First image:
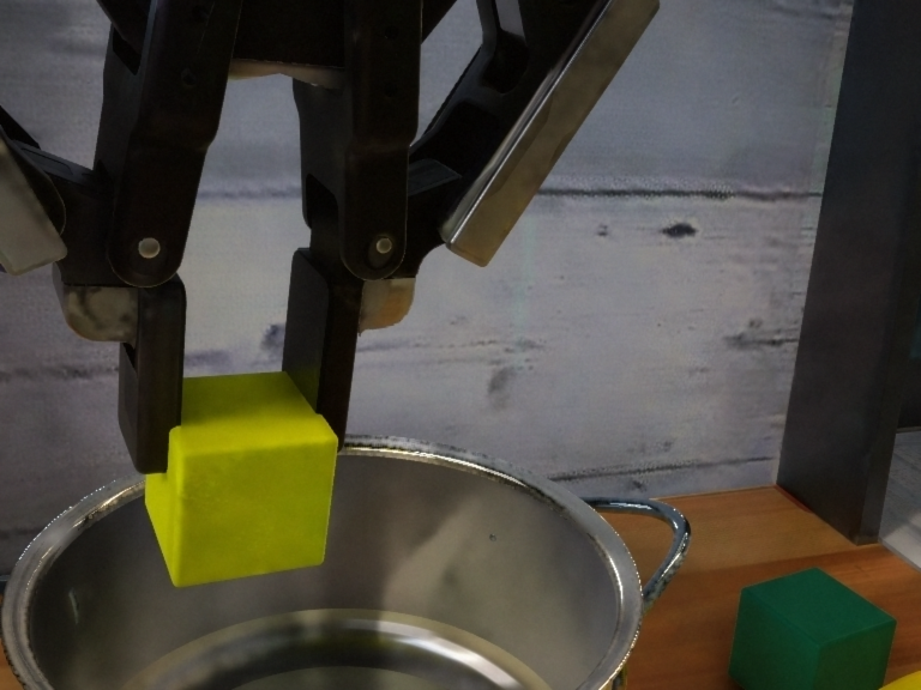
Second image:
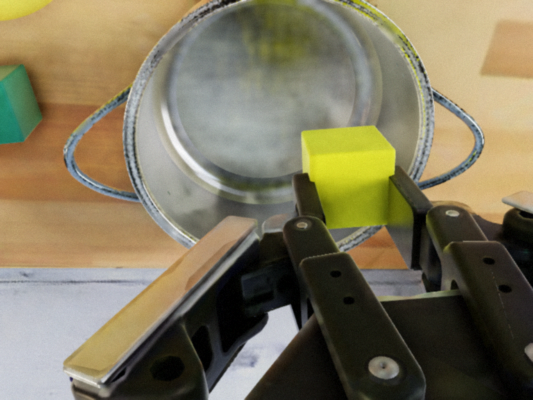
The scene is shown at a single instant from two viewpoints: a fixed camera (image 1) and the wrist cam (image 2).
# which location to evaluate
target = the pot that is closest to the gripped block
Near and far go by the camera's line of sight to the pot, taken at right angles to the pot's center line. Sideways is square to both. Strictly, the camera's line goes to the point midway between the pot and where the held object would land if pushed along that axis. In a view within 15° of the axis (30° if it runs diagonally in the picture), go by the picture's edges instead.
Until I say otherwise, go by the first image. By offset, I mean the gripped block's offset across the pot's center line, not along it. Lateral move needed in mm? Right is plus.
20.8 mm
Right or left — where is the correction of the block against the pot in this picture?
Right
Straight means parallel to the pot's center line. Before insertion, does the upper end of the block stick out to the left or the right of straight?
right
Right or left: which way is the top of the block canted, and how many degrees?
Right, 5 degrees
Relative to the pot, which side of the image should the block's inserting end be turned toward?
Right
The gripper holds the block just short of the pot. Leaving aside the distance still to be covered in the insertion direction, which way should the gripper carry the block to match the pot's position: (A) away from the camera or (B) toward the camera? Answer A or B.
A
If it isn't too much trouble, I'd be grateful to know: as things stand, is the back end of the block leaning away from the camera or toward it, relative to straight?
Toward
